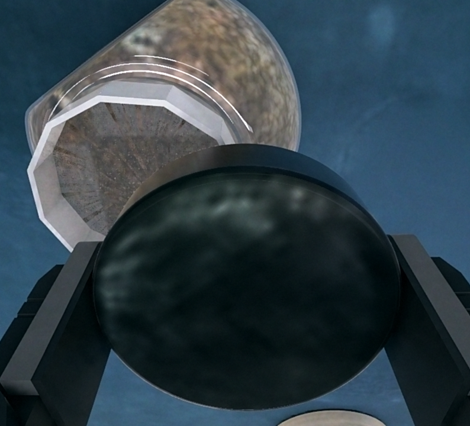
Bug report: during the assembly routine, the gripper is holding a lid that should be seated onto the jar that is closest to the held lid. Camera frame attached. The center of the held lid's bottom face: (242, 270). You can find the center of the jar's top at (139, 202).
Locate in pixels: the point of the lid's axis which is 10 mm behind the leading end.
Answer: (243, 298)
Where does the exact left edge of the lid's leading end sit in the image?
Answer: (112, 247)
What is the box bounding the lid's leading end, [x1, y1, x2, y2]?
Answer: [112, 143, 378, 362]
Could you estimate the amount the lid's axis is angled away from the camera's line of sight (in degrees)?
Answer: 36
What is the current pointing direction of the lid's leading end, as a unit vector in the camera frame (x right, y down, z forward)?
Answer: [0.04, -0.46, 0.89]
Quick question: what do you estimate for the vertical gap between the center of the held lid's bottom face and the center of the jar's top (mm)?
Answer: 14.5
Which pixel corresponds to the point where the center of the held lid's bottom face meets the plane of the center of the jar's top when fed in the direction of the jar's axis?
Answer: (241, 233)
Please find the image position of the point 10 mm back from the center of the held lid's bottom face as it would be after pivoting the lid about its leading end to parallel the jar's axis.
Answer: (243, 302)
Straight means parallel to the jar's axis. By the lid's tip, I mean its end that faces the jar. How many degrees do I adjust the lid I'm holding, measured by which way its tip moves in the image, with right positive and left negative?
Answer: -2°
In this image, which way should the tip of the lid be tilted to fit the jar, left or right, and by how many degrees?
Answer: Left, 2 degrees
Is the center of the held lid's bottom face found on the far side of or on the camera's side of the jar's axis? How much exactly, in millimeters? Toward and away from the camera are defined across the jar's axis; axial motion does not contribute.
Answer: 4.6 mm to the far side
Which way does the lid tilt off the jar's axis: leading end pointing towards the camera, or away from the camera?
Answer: Away
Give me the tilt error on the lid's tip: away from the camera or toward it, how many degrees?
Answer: Away from the camera, 7°
